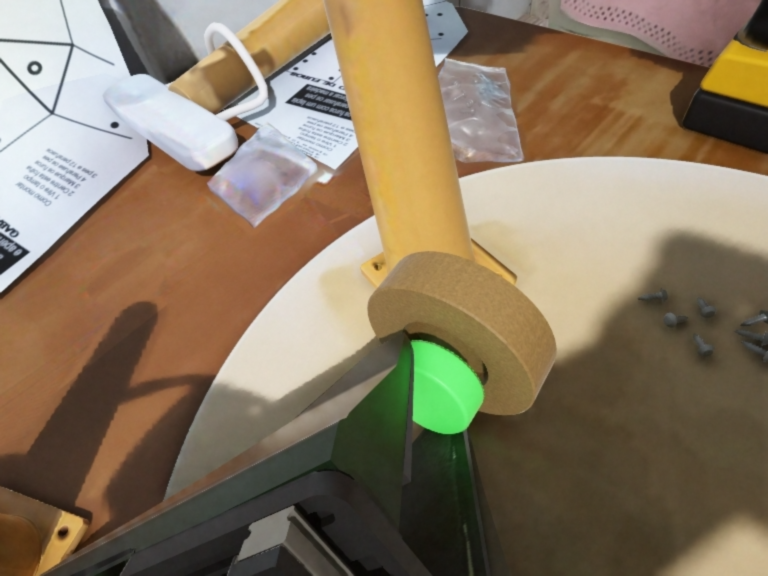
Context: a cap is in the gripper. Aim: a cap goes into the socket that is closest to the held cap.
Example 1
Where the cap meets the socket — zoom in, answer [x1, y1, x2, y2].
[380, 270, 570, 460]
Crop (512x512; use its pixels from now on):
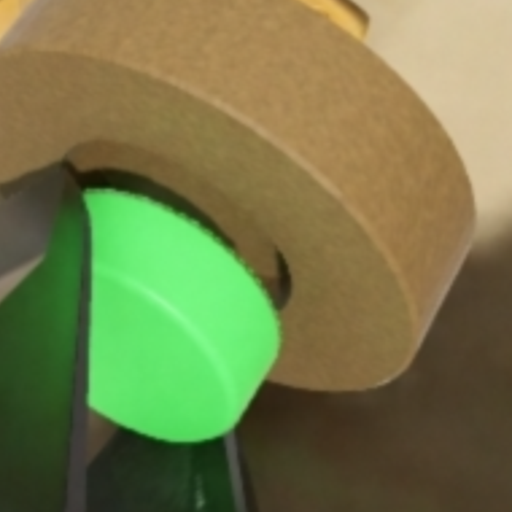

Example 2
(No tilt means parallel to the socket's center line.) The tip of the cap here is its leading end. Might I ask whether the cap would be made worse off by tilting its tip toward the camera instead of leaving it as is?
No

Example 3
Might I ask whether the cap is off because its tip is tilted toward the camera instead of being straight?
No
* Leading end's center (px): [160, 286]
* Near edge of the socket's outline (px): [204, 178]
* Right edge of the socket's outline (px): [285, 306]
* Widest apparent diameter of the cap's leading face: 265 px
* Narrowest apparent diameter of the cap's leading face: 136 px
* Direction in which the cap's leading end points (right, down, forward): [0.55, -0.61, 0.58]
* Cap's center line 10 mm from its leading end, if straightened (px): [119, 349]
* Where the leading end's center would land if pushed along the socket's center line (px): [191, 238]
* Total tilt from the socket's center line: 8 deg
